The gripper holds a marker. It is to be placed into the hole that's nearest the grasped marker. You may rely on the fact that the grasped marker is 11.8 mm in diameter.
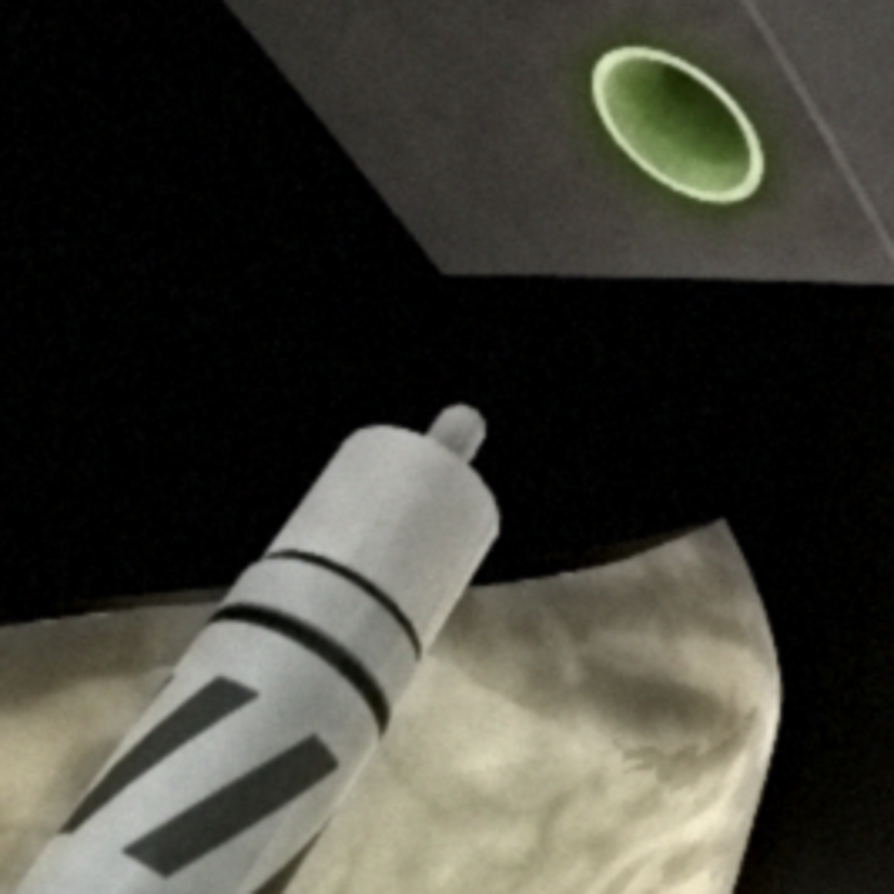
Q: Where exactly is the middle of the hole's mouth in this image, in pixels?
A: (676, 126)

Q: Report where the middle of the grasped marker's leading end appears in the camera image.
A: (470, 412)

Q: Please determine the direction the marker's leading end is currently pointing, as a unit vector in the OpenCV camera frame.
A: [0.53, -0.71, 0.46]

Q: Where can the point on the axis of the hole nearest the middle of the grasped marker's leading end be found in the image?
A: (449, 399)

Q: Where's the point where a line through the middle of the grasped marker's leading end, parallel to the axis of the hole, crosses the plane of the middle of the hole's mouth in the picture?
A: (696, 137)

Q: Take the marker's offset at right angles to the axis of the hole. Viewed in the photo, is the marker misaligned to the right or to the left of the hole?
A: Right

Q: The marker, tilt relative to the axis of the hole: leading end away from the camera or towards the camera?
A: away

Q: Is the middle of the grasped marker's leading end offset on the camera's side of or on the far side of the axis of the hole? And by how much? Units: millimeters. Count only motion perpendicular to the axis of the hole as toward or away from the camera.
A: camera's side, 0.6 mm

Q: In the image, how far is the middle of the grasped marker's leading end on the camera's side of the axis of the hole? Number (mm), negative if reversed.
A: 0.6

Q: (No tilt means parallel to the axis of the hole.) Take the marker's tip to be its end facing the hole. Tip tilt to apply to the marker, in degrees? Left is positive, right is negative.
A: -5.1°

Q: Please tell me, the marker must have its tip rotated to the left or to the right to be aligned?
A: To the right.

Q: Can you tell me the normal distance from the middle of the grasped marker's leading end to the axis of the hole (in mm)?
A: 1.7 mm
